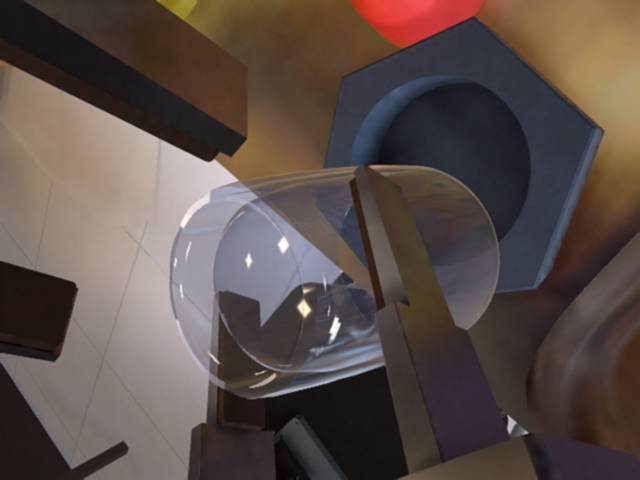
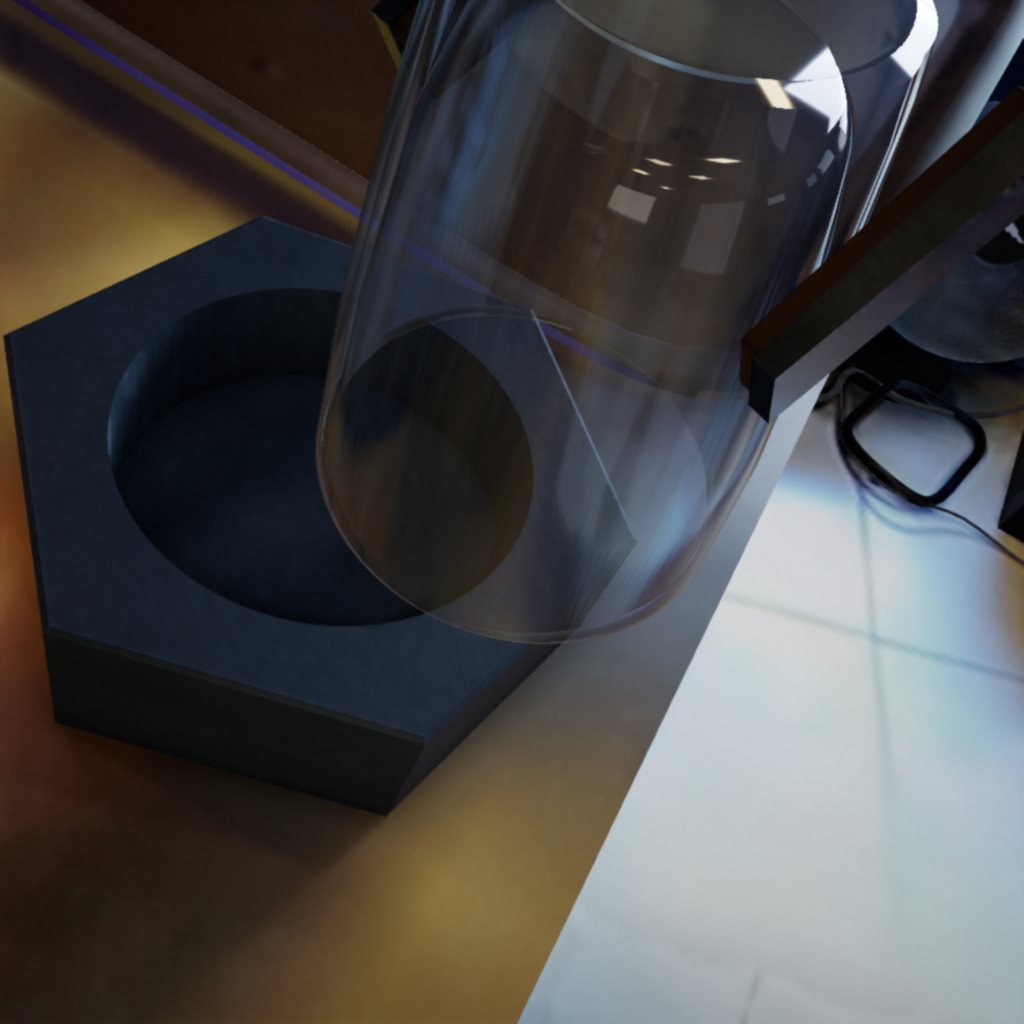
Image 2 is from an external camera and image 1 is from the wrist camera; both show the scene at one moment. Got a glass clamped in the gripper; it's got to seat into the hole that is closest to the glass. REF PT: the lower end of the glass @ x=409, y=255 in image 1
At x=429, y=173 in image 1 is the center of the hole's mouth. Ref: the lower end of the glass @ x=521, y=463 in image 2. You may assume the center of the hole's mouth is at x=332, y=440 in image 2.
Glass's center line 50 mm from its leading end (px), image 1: x=345, y=269
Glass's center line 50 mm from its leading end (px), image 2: x=587, y=278
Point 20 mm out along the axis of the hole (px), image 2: x=348, y=370
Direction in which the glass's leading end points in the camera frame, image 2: [-0.20, 0.53, 0.82]
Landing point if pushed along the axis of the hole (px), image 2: x=511, y=484
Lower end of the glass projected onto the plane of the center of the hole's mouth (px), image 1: x=415, y=253
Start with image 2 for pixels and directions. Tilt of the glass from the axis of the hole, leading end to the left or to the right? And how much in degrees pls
Right, 4 deg
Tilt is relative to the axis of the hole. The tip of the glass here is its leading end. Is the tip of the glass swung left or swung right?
It's swung right.
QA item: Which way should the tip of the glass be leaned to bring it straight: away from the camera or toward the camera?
The tip should be leaned 4° toward the camera.
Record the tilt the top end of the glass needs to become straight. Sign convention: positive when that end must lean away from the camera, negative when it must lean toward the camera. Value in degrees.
4°
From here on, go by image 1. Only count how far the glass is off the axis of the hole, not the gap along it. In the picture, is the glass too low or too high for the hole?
It's too low in the picture.
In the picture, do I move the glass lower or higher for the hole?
Move it higher in the picture.
